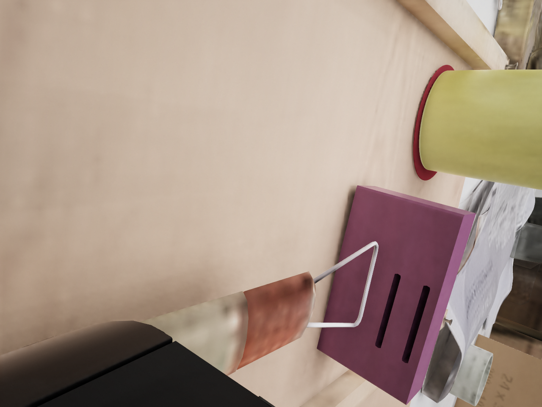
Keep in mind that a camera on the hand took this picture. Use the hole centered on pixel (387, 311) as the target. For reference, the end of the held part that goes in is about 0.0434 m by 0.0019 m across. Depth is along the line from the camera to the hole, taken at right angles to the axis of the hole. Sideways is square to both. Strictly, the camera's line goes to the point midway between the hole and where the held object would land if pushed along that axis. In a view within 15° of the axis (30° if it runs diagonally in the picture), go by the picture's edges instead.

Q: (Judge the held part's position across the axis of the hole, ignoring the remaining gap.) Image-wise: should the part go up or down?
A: Down
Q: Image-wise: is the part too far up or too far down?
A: Too far up
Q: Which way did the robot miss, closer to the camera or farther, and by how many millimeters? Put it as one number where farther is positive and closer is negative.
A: -16.7 mm
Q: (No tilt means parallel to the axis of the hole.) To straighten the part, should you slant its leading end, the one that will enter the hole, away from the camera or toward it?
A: away
